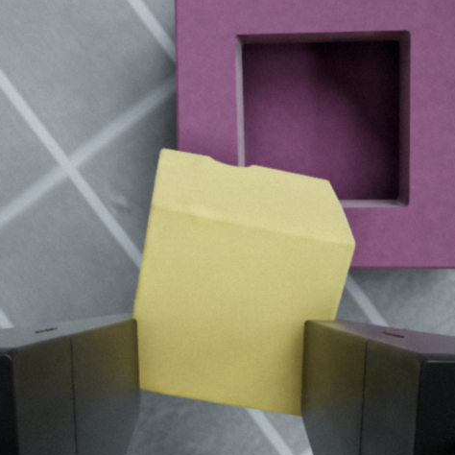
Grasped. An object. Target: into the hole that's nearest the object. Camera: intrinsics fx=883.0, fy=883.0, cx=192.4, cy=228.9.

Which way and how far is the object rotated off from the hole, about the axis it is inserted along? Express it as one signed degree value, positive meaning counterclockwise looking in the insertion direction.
-13°
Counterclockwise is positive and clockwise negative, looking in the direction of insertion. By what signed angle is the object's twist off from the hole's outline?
-13°
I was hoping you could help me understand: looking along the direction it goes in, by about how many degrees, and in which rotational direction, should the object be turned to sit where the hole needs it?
13° counterclockwise
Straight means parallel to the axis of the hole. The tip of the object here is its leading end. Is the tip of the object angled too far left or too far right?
Too far left
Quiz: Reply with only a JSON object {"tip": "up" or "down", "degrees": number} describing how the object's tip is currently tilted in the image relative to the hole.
{"tip": "up", "degrees": 16}
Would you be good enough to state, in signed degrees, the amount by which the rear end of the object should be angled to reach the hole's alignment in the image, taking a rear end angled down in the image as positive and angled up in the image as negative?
-16°
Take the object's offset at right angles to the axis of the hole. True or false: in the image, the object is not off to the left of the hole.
False
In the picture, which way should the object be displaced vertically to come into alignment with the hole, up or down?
Up
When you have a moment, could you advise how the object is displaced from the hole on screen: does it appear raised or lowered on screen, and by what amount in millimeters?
Lowered, 24.8 mm
